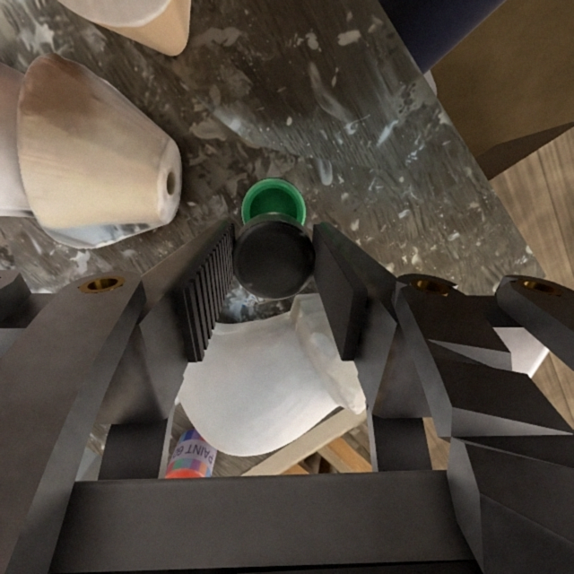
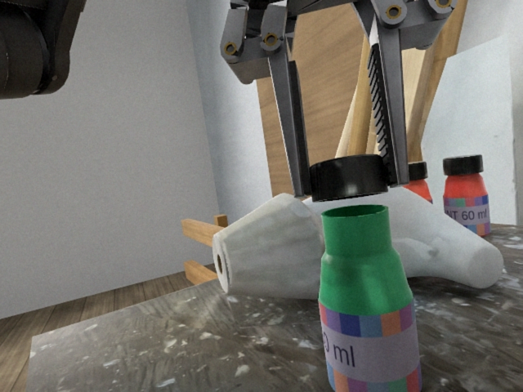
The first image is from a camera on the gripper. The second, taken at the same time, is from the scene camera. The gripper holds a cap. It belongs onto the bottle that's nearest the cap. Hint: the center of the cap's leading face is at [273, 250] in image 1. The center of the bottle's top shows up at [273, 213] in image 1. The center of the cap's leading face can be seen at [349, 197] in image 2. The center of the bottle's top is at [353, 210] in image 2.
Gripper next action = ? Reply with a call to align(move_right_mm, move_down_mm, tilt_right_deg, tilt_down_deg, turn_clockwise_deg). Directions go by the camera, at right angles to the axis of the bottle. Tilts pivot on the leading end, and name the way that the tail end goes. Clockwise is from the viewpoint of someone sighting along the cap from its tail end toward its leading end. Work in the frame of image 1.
align(0.0, -16.6, -1, -10, 0)
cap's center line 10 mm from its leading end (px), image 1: [274, 258]
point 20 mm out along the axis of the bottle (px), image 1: [272, 214]
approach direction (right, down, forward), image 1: [-0.05, -0.30, 0.95]
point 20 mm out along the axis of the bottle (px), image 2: [348, 164]
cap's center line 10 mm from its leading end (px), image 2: [346, 177]
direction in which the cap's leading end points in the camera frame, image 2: [0.12, 0.99, -0.08]
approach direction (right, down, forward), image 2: [0.14, 0.98, 0.10]
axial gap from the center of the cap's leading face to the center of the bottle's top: 3.6 mm
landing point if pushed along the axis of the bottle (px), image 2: [350, 204]
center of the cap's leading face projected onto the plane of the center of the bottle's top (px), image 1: [273, 249]
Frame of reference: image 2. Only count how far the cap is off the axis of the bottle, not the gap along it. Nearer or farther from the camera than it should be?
farther
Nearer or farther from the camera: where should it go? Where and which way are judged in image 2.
nearer
